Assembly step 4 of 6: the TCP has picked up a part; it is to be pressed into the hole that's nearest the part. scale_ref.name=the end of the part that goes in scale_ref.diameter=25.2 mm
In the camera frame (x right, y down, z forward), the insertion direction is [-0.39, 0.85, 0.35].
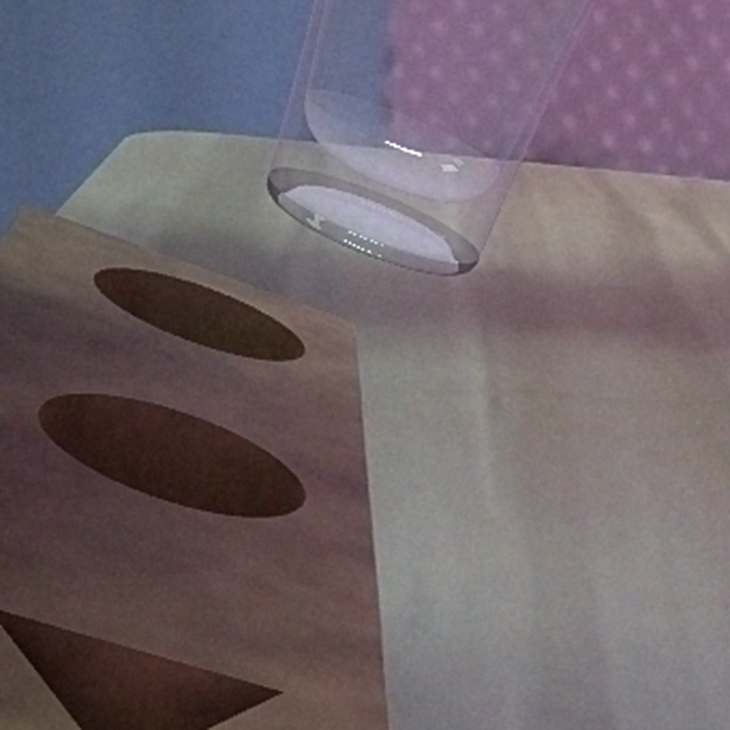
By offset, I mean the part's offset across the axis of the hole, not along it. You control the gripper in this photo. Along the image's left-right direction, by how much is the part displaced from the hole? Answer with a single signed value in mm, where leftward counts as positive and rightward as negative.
-11.6 mm
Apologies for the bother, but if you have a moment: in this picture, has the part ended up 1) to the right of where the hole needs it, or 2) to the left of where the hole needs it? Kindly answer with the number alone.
1
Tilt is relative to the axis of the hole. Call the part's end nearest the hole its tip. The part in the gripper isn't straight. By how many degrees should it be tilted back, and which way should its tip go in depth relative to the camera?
2°, tip toward the camera
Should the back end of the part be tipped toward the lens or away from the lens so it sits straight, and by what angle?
Away from the lens, 2°
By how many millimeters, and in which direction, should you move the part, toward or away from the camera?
13.7 mm toward the camera
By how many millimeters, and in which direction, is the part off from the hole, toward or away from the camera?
13.7 mm away from the camera
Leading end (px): [369, 232]
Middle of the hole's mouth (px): [175, 453]
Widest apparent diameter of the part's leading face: 225 px
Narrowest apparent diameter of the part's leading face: 49 px
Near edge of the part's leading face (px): [363, 258]
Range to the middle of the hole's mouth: 20.4 cm
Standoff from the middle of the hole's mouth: 26.7 mm
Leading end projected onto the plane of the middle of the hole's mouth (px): [291, 452]
